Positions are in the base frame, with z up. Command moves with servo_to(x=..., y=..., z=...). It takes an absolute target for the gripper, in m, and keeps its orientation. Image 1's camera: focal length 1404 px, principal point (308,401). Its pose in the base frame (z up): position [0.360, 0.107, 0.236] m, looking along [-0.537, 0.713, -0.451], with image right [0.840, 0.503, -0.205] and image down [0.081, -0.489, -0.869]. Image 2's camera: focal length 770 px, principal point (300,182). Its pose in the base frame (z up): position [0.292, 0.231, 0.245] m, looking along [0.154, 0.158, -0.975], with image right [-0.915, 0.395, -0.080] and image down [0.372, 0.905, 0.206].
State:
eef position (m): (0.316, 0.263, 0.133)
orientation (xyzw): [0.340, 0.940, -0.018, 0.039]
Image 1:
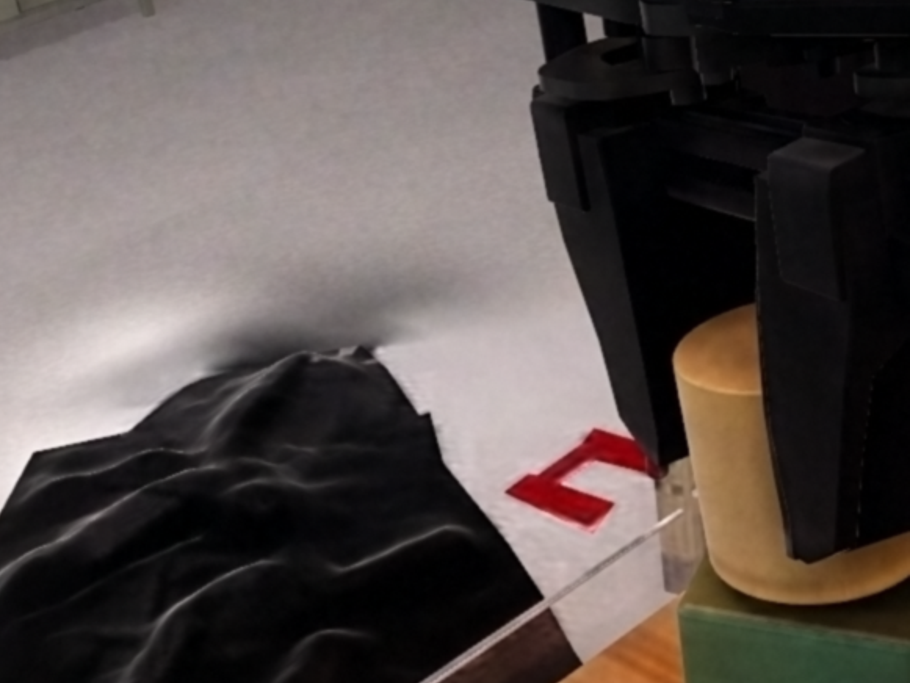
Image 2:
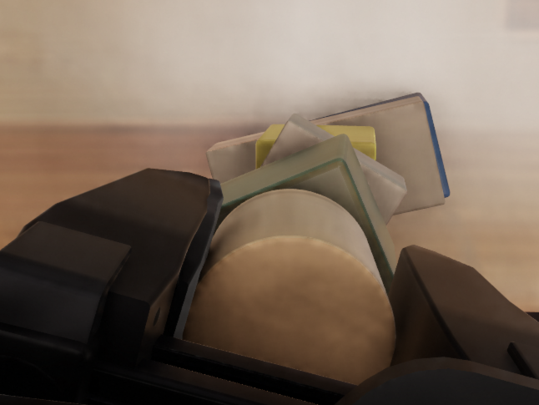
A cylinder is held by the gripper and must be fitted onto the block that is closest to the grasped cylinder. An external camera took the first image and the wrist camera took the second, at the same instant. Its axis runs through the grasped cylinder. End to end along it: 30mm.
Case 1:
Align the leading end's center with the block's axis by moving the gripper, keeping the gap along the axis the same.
servo_to(x=0.316, y=0.263, z=0.133)
